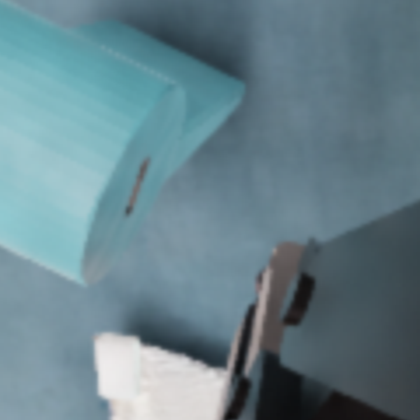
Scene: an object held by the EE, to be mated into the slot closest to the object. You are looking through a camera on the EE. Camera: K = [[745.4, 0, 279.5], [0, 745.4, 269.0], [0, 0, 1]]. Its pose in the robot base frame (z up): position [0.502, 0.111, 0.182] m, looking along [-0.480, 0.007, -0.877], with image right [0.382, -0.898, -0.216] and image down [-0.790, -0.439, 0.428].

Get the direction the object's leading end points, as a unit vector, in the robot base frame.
[-0.02, 1.00, 0.00]

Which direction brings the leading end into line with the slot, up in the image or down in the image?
up

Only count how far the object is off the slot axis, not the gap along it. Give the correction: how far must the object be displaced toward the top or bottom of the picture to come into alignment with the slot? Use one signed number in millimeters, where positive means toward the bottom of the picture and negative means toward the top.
-4.5 mm

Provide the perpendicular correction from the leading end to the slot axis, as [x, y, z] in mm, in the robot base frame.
[3.8, 0.0, -2.4]

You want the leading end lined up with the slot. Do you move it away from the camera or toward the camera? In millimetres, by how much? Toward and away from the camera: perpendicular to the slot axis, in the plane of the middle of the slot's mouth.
Unclear from this view: probably between 2.0 mm toward and 10.0 mm away. A closer look or another angle would help.

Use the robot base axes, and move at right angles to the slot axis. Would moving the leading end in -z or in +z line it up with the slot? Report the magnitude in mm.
-z, 2.4 mm

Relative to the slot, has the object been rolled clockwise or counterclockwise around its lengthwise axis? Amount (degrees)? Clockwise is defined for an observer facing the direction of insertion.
Unclear from this view: probably between 16° clockwise and 17° counterclockwise. I'd look again from closer, or from another side.
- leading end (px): (257, 276)
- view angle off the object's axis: 88°
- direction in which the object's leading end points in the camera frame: [-0.90, -0.43, 0.02]
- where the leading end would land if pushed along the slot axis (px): (125, 211)
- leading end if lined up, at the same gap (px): (269, 252)
